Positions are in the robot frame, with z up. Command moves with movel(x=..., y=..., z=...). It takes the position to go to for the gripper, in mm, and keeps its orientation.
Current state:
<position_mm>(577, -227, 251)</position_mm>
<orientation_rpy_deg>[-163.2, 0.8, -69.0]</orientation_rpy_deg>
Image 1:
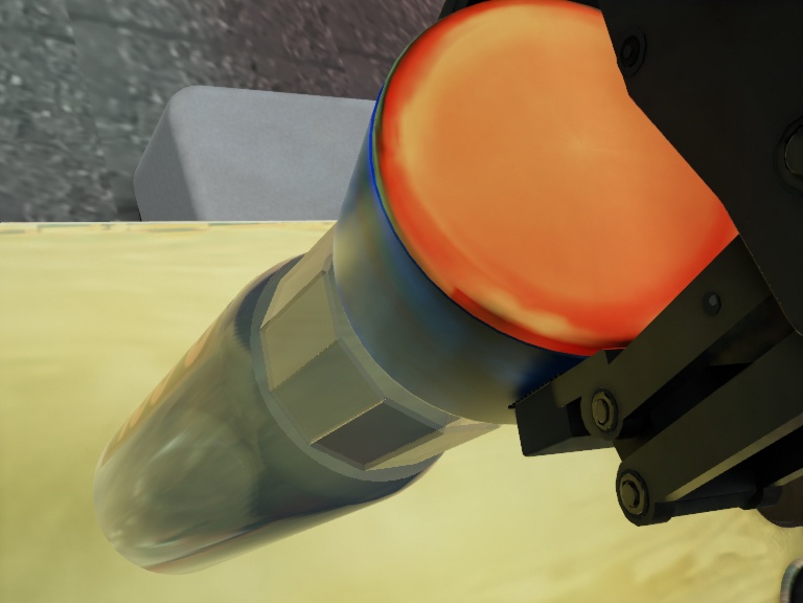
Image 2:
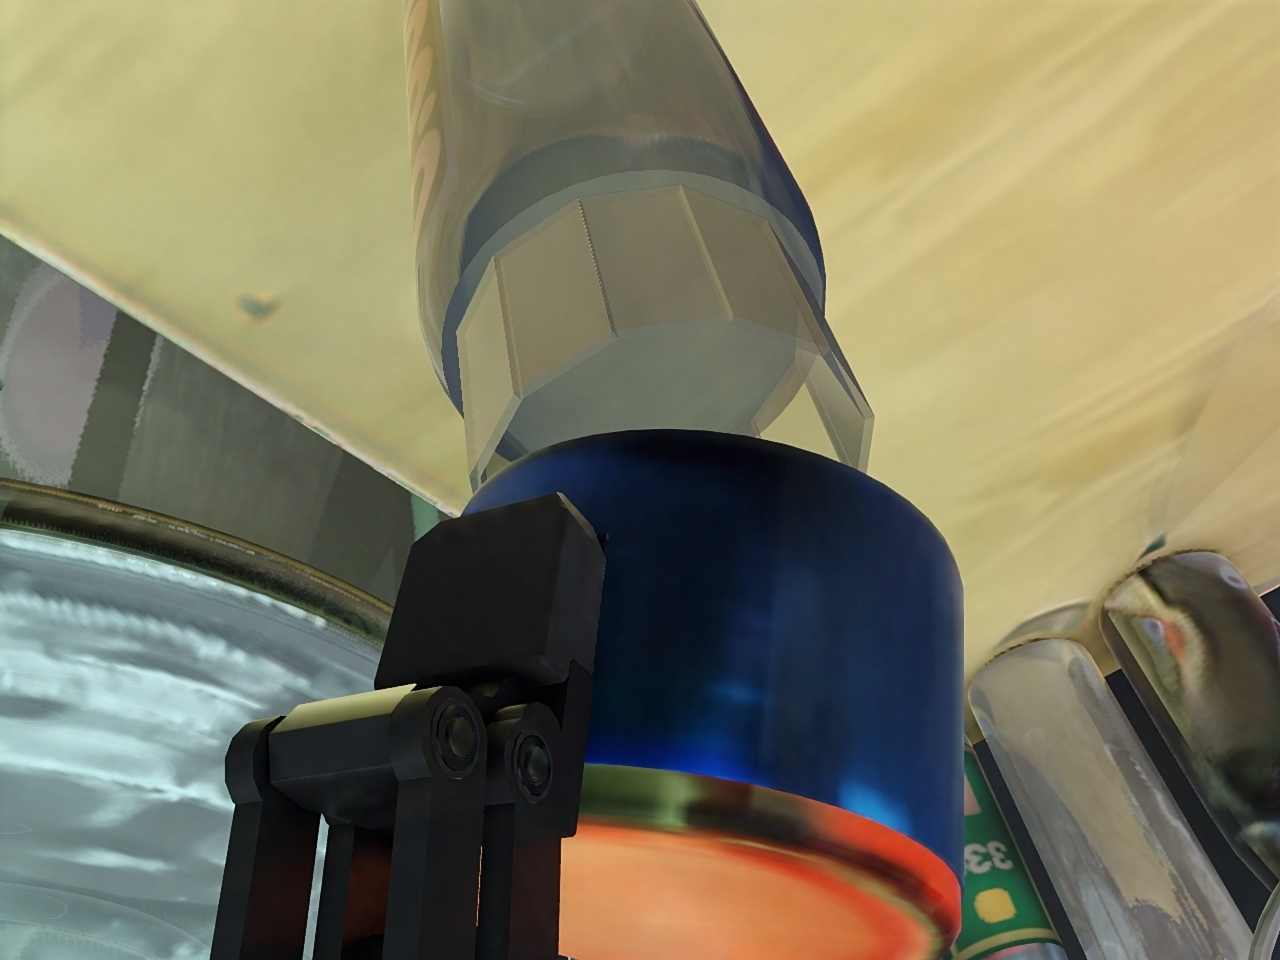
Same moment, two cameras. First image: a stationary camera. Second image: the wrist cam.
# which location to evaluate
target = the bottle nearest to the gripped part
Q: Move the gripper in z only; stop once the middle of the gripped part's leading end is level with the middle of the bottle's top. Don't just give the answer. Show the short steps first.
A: Now at (577, -227, 251)
Move by (0, 0, -18)
x: 577 + 0 = 577
y: -227 + 0 = -227
z: 251 - 18 = 233
So: movel(x=577, y=-227, z=233)
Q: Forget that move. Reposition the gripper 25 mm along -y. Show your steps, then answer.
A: Now at (577, -227, 251)
Move by (0, -25, 0)
x: 577 + 0 = 577
y: -227 - 25 = -252
z: 251 + 0 = 251
So: movel(x=577, y=-252, z=251)
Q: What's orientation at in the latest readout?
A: [-163.2, 0.8, -69.0]
